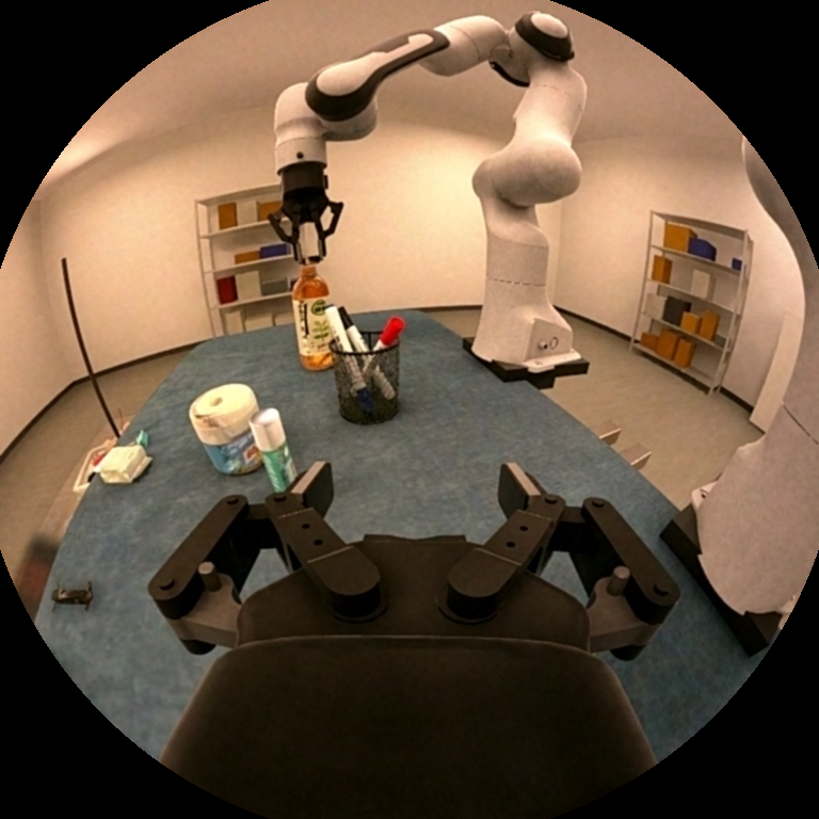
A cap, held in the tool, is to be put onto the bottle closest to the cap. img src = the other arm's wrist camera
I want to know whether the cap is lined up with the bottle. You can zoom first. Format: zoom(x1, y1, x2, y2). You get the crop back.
zoom(250, 210, 360, 320)
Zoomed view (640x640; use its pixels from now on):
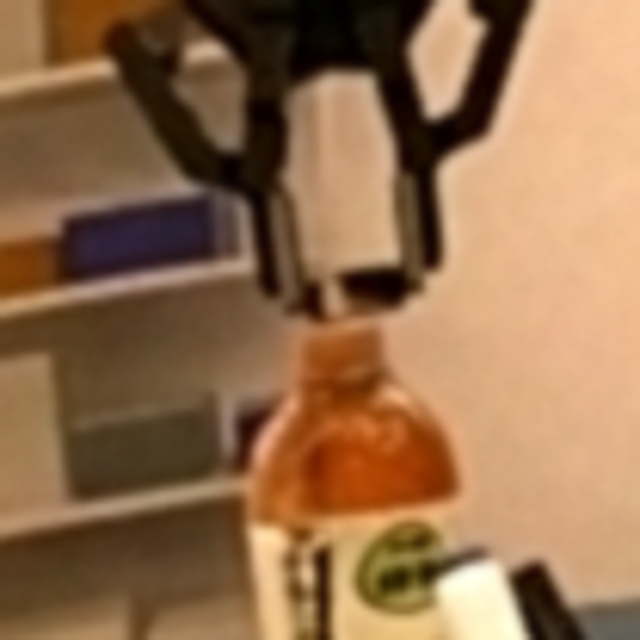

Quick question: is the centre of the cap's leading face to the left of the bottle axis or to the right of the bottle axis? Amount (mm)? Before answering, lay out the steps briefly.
Bottom at (359,317), bottle at (340,329)
Gap along the axis ≈ 2.4 mm
Pushed straight on, it lands at (359,325)
Its miss has a component of 19.8 px to the right
Scale that way ≈ 3.33 px/mm
Offset = 19.8 / 3.33 = 5.9 mm
Answer: 5.9 mm right

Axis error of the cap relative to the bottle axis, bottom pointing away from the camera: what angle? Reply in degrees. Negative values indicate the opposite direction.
-6

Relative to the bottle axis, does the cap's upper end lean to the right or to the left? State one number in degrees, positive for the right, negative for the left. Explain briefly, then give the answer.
Bottom at (359,317)
10 mm back along its center line: (354,285)
If it were straight, that would be at (356,285)
The difference has a component of 2.3 px to the left
At about 3.31 px/mm, that's 2.3 / 3.31 = 0.7 mm
Its upper end leans asin(0.7 / 10) = 4° that way, so its bottom points to the right
Answer: -4
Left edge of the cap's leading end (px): (310,327)
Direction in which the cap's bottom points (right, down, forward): [0.10, 0.89, 0.45]
